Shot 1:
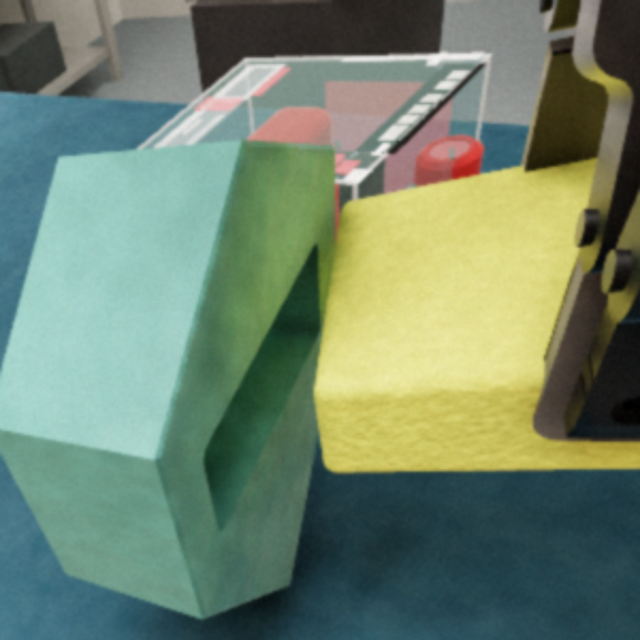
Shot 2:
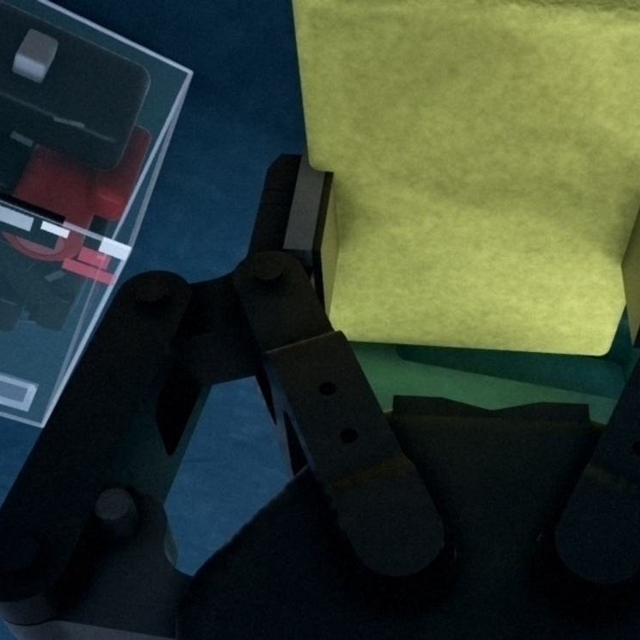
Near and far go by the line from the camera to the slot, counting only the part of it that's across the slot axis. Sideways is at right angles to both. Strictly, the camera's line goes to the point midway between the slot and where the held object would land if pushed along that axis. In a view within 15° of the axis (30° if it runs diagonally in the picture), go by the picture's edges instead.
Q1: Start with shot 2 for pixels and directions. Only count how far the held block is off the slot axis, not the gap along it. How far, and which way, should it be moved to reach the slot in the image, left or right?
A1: 18 mm right

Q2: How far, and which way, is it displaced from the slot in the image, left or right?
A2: 18 mm left

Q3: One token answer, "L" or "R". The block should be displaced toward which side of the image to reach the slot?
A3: R

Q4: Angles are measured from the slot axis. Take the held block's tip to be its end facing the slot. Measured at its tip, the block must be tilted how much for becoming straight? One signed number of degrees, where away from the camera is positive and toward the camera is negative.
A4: -8°

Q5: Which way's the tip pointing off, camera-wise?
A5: Away from the camera.

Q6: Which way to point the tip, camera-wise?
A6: Toward the camera.

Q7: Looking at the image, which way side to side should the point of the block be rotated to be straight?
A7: Left

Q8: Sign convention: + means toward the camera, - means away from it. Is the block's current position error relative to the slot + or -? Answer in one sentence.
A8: The error is +.

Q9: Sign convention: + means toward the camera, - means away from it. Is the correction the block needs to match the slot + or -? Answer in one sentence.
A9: The correction is -.

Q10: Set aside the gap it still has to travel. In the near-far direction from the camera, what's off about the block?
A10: It's too near the camera.
